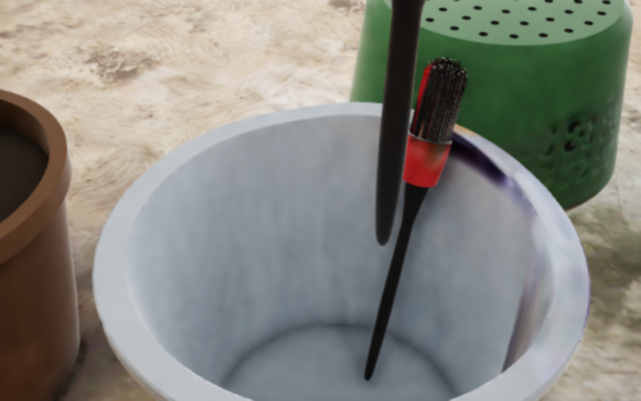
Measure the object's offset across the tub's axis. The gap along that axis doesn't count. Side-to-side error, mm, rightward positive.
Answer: 17.7 mm

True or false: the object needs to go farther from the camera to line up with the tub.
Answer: True

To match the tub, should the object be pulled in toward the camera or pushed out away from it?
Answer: Pushed out

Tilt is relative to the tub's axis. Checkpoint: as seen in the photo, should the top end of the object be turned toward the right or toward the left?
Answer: left

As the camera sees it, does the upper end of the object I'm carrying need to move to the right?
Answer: No

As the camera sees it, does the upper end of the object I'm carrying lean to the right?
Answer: Yes

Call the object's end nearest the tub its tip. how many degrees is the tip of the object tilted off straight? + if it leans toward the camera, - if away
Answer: -6°

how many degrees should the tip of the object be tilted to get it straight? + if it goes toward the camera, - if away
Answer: +6°
